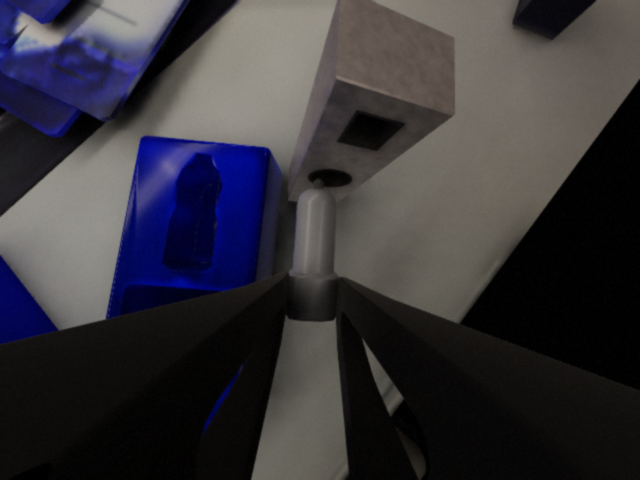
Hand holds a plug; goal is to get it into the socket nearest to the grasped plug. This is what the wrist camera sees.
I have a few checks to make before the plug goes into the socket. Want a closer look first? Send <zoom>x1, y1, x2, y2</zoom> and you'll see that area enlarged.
<zoom>200, 140, 470, 410</zoom>
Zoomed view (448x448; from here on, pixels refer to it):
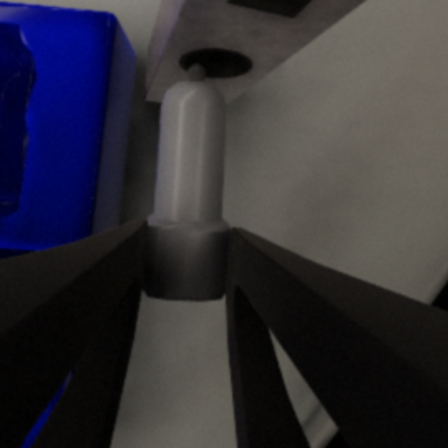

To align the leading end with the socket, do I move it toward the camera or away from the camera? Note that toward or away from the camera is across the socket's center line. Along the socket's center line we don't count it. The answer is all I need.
Away

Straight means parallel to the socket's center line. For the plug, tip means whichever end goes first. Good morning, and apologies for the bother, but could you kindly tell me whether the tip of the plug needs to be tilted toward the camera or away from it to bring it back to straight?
Away

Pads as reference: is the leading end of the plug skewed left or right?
Left
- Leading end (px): (197, 64)
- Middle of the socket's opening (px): (215, 65)
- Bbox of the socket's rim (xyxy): [184, 50, 247, 77]
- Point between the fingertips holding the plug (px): (187, 246)
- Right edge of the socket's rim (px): (247, 66)
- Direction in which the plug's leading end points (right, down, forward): [0.06, -1.00, 0.02]
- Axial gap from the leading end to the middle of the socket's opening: 3.4 mm
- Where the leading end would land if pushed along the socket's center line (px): (197, 52)
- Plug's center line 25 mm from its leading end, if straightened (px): (191, 154)
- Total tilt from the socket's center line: 5 deg
